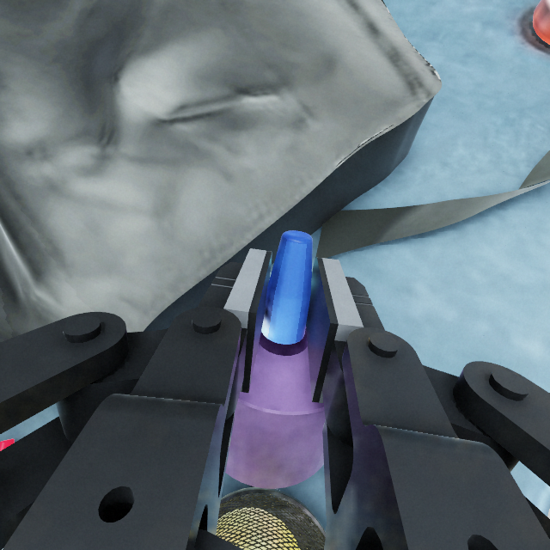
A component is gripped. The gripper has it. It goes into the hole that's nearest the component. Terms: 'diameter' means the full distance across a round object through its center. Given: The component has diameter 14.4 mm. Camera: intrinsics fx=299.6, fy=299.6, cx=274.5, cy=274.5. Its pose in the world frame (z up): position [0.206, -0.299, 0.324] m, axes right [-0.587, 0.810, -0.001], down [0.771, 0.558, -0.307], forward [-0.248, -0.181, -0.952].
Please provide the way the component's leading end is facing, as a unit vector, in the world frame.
[0.66, 0.33, -0.67]

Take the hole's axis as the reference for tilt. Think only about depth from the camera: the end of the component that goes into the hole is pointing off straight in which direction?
Toward the camera

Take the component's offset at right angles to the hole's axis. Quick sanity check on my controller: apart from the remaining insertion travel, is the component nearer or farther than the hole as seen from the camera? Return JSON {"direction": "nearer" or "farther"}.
{"direction": "nearer"}

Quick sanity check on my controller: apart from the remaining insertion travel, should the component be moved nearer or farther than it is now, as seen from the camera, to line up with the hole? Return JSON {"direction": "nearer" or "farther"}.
{"direction": "farther"}

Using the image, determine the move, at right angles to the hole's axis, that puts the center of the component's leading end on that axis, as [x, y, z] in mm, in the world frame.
[-1.9, -0.7, -1.7]
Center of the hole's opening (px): (282,334)
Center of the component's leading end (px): (282,331)
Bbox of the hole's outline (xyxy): [255, 316, 309, 355]
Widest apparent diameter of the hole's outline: 55 px
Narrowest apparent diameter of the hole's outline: 38 px
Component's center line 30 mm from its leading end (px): (296,246)
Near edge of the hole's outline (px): (279,355)
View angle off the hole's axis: 46°
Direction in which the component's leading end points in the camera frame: [-0.12, 0.90, 0.41]
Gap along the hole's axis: 4.0 mm
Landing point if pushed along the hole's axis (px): (281,340)
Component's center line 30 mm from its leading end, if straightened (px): (296,252)
